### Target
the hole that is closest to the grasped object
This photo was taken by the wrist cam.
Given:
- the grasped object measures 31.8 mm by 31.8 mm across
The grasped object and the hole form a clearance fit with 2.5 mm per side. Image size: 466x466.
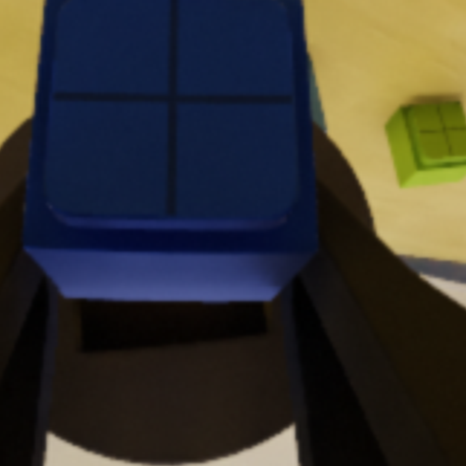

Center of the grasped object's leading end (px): (170, 202)
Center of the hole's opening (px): (166, 251)
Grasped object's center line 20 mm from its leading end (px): (171, 164)
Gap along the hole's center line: 28.2 mm
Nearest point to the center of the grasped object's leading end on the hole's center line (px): (162, 202)
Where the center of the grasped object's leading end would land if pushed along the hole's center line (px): (172, 251)
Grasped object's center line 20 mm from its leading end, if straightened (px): (167, 152)

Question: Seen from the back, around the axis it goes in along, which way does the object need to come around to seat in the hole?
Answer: Counterclockwise

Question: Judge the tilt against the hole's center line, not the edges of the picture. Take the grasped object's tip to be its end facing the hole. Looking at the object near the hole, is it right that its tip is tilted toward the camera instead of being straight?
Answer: No

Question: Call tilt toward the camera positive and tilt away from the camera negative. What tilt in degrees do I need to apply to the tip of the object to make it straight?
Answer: +5°

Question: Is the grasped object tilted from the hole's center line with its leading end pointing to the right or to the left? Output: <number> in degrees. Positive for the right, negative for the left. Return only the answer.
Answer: -1

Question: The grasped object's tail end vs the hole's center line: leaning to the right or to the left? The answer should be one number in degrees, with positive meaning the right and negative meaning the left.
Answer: 1

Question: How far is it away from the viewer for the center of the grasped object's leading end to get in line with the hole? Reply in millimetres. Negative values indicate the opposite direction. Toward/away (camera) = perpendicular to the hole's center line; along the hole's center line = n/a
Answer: 0.1
